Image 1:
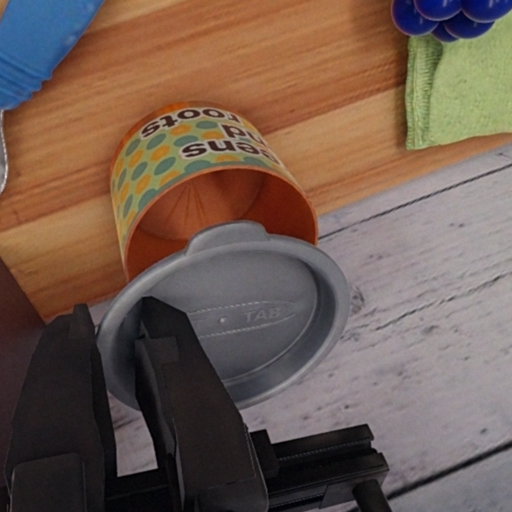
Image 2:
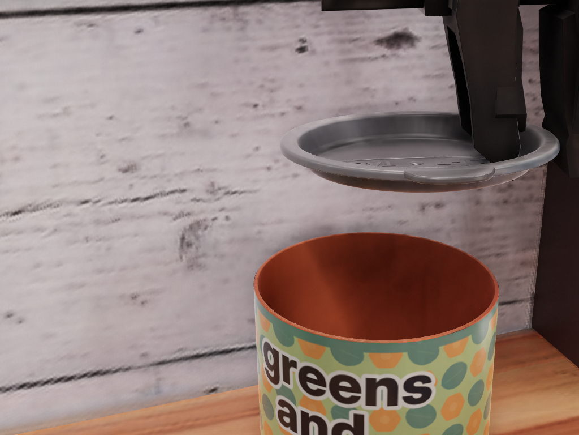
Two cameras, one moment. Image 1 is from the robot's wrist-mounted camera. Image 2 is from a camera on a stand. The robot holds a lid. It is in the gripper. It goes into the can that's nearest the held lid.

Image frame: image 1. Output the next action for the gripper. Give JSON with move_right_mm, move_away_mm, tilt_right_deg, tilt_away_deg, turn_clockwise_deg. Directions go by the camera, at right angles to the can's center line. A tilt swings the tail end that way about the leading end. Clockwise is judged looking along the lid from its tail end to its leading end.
{"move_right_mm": 7.1, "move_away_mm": 7.0, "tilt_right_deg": 1, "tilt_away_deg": -5, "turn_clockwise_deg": 0}
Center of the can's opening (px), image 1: (225, 254)
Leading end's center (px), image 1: (222, 319)
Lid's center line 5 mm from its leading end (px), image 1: (227, 334)
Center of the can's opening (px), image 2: (375, 280)
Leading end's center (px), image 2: (416, 165)
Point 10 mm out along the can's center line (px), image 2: (375, 245)
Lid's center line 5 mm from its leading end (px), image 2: (416, 144)
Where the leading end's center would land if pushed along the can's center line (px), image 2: (411, 287)
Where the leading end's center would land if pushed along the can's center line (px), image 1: (197, 245)
